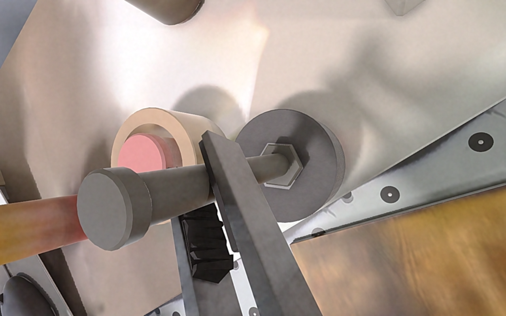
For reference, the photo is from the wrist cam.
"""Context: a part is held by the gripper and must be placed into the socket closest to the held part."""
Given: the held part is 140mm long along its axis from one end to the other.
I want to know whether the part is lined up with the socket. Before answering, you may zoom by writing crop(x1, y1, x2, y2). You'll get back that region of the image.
crop(130, 80, 330, 280)
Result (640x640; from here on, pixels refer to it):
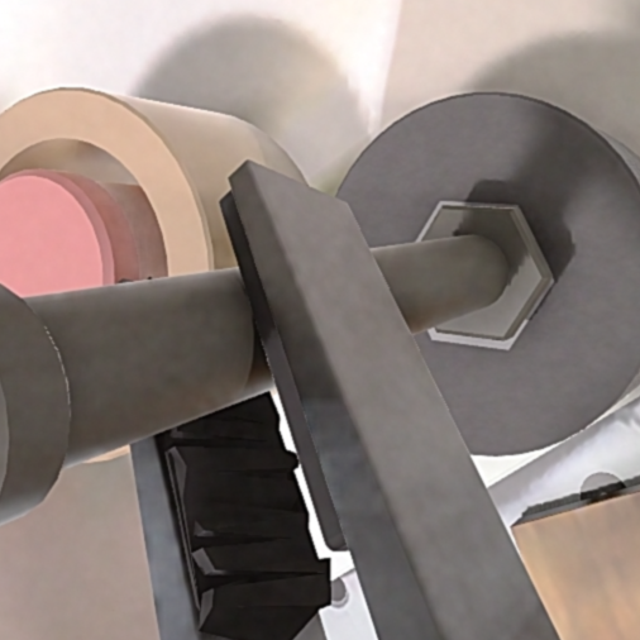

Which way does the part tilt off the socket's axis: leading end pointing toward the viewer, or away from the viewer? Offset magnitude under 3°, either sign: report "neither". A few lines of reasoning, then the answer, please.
Leading end at (482, 269)
50 mm back along its center line: (390, 290)
If it were straight, that would be at (384, 276)
The difference has a component of 4.7 px toward the viewer
At about 4.97 px/mm, that's 4.7 / 4.97 = 0.9 mm
Its tail end leans asin(0.9 / 50) = 1° that way, so its leading end points away from the viewer
So: neither

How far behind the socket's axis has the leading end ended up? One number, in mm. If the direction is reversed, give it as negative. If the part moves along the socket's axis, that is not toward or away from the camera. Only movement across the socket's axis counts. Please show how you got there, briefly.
Leading end at (482, 269), socket at (473, 273)
Gap along the axis ≈ 6.6 mm
Pushed straight in, it lands at (492, 269)
Its miss has a component of 18.9 px toward the viewer
Scale that way ≈ 3.9 px/mm
Offset = 18.9 / 3.9 = 4.8 mm
So: -4.8

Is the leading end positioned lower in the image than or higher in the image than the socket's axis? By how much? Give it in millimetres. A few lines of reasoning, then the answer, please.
Leading end at (482, 269), socket at (473, 273)
Gap along the axis ≈ 6.6 mm
Pushed straight in, it lands at (492, 269)
Its miss has a component of 3.5 px toward the top of the picture
Scale that way ≈ 4.14 px/mm
Offset = 3.5 / 4.14 = 0.8 mm
So: 0.8 mm higher

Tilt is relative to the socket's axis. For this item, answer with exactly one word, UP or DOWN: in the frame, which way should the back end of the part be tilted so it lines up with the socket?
UP

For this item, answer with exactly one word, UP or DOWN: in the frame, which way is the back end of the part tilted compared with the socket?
DOWN
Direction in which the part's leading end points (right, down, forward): [0.43, -0.05, 0.90]
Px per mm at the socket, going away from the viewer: 3.9
